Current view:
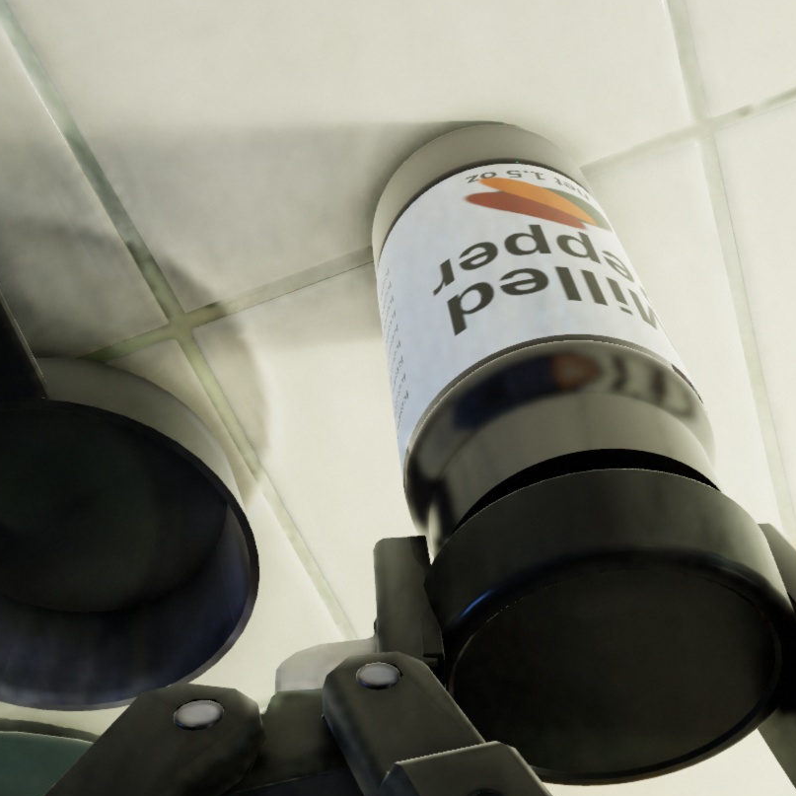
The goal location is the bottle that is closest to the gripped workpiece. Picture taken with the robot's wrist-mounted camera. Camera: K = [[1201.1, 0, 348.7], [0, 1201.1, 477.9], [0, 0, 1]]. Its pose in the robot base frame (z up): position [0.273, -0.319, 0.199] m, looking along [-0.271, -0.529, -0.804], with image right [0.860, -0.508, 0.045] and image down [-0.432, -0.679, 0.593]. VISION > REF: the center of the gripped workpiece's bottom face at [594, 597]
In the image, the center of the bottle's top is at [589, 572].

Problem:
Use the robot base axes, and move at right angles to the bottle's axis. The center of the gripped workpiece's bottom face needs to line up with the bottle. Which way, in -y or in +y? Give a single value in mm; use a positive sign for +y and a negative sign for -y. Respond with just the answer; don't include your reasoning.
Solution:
0.3
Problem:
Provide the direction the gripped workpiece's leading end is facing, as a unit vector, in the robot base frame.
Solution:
[0.08, 0.06, -1.00]
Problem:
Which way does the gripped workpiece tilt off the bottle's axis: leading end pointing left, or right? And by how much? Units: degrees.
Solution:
4 deg right
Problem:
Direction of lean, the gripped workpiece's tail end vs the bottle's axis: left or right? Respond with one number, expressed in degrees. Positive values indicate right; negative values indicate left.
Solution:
-4
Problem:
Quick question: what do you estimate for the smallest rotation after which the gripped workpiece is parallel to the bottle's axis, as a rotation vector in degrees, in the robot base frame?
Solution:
[-4, 4, 0]
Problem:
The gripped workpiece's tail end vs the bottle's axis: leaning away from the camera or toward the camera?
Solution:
Away
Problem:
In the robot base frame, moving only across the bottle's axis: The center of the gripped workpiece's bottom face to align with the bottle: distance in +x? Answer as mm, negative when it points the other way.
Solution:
0.4
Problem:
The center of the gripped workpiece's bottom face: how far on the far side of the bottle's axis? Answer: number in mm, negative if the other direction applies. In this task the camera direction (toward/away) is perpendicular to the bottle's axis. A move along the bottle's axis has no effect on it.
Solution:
0.4
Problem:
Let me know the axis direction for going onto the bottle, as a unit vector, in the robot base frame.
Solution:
[0.00, 0.00, -1.00]
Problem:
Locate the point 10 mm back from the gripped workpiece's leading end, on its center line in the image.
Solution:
[607, 658]
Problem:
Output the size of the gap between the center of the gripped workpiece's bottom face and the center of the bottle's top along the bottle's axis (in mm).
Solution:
4.3
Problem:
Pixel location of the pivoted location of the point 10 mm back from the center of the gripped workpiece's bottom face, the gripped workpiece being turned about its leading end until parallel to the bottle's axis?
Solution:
[611, 652]
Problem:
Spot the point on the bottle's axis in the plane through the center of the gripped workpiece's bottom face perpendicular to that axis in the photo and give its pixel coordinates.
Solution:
[596, 594]
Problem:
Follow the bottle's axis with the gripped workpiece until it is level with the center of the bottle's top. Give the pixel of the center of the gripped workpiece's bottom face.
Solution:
[587, 575]
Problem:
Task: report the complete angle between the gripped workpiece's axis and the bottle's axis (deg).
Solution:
6
